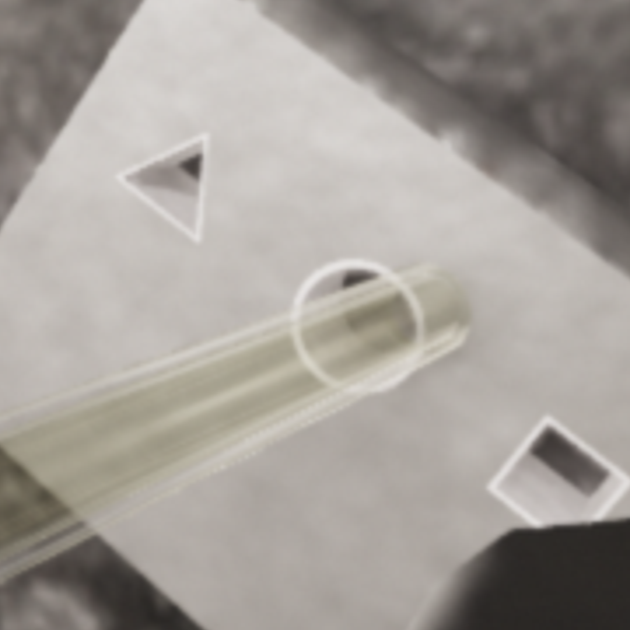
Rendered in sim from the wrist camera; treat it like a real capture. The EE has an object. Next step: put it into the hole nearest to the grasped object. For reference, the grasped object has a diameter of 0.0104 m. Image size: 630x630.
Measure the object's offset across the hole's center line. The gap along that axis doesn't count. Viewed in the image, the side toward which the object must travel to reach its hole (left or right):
Left
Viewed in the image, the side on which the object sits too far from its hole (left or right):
Right
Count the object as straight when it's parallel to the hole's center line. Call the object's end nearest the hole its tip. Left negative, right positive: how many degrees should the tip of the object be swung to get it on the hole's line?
-8°
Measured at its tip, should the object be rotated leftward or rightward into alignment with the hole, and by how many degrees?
Leftward, 8°
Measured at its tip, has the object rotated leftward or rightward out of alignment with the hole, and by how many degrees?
Rightward, 8°
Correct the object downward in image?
Yes
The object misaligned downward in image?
No
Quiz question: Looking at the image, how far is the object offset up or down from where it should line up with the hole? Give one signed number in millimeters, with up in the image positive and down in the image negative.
+3.0 mm
